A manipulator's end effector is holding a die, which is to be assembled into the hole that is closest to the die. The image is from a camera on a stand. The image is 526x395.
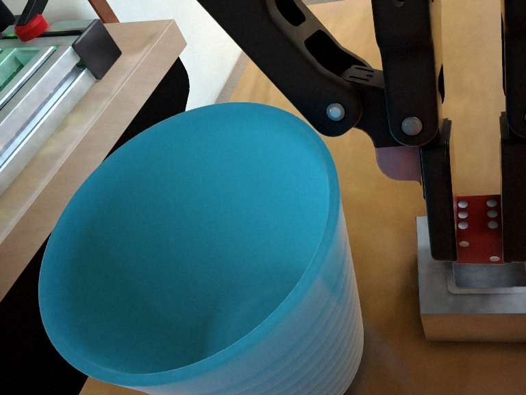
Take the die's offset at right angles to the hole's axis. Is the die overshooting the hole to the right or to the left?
left
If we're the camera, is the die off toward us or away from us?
away from us
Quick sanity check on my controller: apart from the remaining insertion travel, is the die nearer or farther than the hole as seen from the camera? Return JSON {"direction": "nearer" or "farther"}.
{"direction": "farther"}
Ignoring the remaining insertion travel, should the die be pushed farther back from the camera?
No.
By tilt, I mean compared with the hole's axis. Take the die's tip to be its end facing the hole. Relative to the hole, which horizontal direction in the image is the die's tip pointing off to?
Right
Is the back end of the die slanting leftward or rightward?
It slants leftward.
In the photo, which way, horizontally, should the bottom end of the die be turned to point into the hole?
Left
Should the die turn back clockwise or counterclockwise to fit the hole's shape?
counterclockwise
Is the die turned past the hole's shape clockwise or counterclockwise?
clockwise
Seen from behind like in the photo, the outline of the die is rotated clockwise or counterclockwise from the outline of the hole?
clockwise
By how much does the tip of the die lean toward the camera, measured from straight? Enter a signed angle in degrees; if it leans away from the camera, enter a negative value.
3.1°
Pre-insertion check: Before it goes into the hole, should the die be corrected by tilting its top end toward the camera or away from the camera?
Its top end should be tilted 3.1° toward the camera.
